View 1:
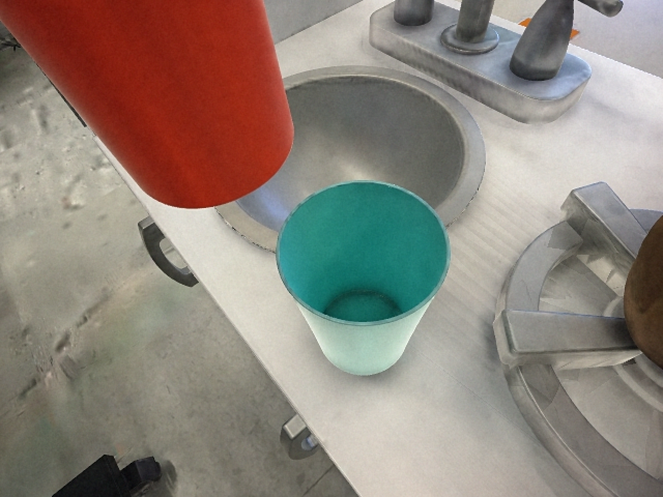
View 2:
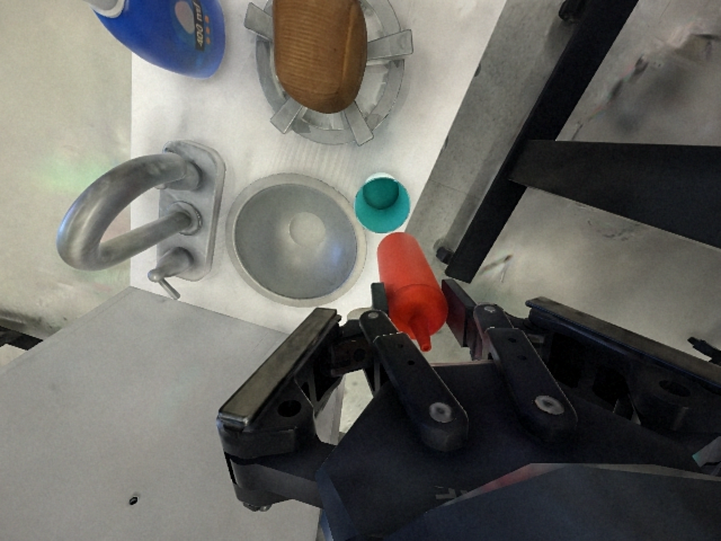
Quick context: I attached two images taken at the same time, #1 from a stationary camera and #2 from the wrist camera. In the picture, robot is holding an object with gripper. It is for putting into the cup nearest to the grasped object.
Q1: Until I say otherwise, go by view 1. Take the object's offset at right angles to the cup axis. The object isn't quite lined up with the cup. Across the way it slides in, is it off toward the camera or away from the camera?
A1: away
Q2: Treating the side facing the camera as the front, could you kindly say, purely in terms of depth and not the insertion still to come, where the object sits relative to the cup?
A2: Behind it
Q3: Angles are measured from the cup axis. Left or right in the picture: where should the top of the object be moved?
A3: Right
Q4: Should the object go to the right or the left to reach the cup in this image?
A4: The right
